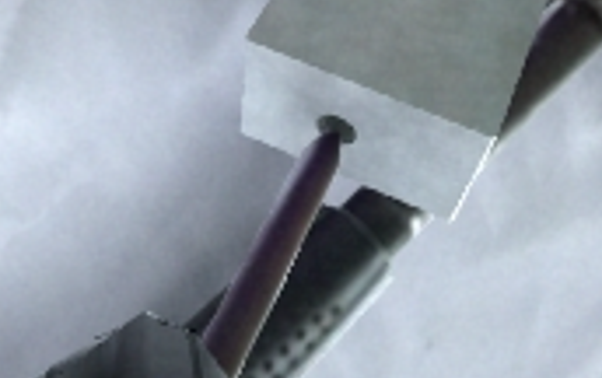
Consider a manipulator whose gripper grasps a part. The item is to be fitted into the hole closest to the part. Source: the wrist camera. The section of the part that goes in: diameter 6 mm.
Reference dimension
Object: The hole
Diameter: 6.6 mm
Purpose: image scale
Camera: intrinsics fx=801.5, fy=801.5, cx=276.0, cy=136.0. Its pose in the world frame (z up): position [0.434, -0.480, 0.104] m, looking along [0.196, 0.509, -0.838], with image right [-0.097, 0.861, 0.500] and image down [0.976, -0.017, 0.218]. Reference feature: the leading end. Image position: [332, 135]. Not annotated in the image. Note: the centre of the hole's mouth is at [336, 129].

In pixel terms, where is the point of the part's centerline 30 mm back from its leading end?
[252, 293]

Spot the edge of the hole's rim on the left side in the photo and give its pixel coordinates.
[316, 119]

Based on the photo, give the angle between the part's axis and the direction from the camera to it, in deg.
50°

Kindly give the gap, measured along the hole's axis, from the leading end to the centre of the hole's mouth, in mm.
1.1 mm

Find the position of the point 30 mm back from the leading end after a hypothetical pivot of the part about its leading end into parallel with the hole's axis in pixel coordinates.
[246, 301]

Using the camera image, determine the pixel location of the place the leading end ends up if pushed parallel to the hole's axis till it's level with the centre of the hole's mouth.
[335, 130]

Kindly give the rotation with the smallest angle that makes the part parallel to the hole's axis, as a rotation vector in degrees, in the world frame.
[2, 4, 3]

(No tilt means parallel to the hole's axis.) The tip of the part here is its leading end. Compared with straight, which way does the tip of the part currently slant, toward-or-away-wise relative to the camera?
Away from the camera

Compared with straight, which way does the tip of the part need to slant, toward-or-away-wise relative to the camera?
Toward the camera

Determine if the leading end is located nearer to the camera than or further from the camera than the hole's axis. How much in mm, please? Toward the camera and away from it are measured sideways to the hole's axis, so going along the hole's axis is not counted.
further, 0.2 mm

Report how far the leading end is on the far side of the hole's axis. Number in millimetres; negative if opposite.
0.2

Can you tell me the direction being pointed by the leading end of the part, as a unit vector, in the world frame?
[-0.58, 0.66, -0.47]

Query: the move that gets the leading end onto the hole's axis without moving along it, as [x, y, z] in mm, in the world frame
[-0.1, 0.0, 0.1]
